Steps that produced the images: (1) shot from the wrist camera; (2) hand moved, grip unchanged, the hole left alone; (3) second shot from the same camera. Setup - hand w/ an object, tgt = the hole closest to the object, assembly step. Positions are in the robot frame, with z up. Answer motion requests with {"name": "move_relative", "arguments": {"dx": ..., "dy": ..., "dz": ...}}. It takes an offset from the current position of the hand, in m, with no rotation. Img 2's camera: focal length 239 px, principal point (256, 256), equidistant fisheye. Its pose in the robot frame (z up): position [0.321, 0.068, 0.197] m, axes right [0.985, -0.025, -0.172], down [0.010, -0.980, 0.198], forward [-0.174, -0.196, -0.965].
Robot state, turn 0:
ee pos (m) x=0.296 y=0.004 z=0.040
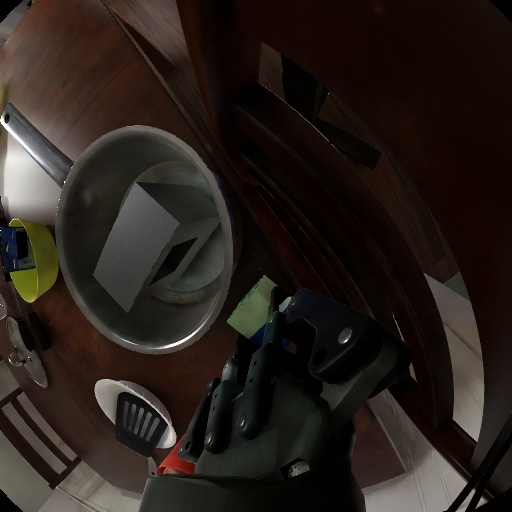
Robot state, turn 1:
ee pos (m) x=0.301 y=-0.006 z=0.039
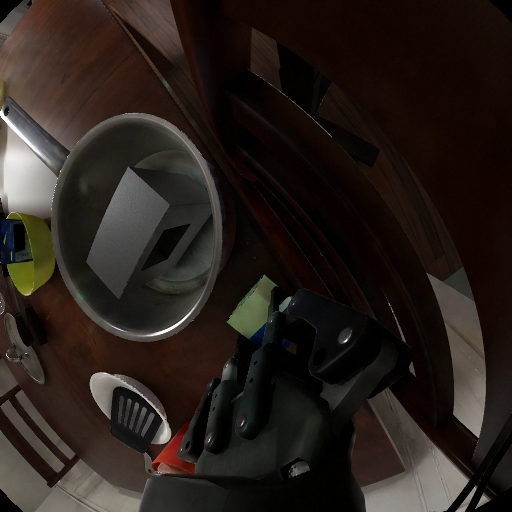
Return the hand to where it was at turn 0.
{"name": "move_relative", "arguments": {"dx": -0.005, "dy": 0.010, "dz": 0.001}}

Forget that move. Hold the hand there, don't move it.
{"name": "move_relative", "arguments": {"dx": 0.000, "dy": 0.000, "dz": 0.000}}
